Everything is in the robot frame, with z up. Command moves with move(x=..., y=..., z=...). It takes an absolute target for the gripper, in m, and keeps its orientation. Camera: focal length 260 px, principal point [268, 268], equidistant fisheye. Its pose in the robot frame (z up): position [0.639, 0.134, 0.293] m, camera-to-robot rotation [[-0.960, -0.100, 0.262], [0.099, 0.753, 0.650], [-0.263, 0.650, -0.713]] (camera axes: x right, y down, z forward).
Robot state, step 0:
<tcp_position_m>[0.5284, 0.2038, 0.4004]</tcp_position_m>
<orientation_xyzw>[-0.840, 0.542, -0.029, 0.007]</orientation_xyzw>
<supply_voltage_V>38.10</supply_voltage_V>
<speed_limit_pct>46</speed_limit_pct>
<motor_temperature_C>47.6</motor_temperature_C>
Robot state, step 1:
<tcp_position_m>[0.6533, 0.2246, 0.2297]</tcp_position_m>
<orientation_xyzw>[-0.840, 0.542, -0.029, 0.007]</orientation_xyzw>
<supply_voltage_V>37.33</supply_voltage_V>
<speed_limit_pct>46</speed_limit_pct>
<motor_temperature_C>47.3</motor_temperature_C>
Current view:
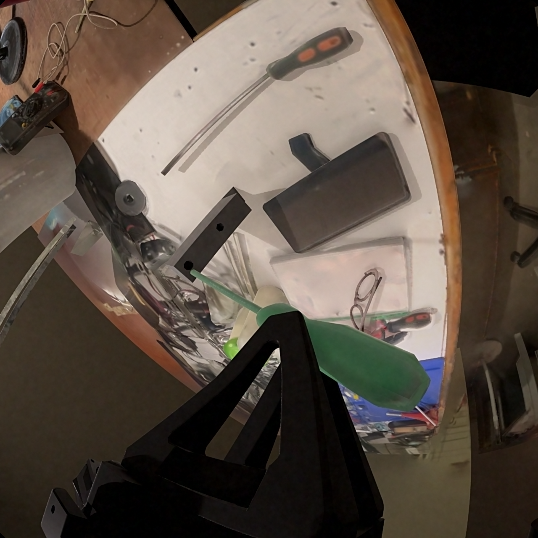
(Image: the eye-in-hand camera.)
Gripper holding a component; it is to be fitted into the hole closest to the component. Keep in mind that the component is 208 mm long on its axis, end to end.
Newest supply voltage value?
37.33 V
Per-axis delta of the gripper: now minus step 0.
[0.1249, 0.0208, -0.1707]
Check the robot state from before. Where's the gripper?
[0.6533, 0.2246, 0.2297]
